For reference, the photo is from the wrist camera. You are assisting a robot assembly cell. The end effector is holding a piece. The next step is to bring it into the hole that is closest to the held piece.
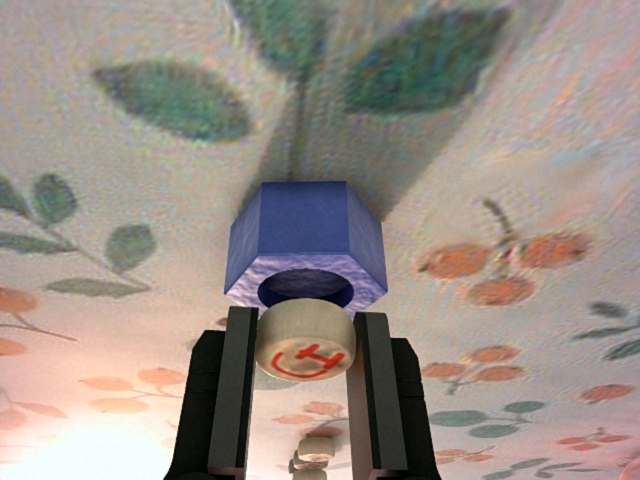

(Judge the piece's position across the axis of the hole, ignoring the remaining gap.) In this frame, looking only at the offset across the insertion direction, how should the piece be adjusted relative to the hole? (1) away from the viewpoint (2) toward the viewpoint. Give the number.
1
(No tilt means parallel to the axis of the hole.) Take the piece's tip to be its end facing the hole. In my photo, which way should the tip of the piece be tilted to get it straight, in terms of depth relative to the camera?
Toward the camera
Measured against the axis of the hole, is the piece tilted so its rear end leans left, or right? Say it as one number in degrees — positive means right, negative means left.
+1
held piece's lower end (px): (305, 323)
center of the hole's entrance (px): (305, 294)
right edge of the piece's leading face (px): (352, 323)
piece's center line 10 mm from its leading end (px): (305, 360)
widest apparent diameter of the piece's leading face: 96 px
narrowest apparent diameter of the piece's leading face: 52 px
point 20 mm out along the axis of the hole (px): (305, 366)
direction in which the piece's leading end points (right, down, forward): [-0.03, -0.75, 0.67]
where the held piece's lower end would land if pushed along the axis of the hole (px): (305, 285)
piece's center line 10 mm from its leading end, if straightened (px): (304, 362)
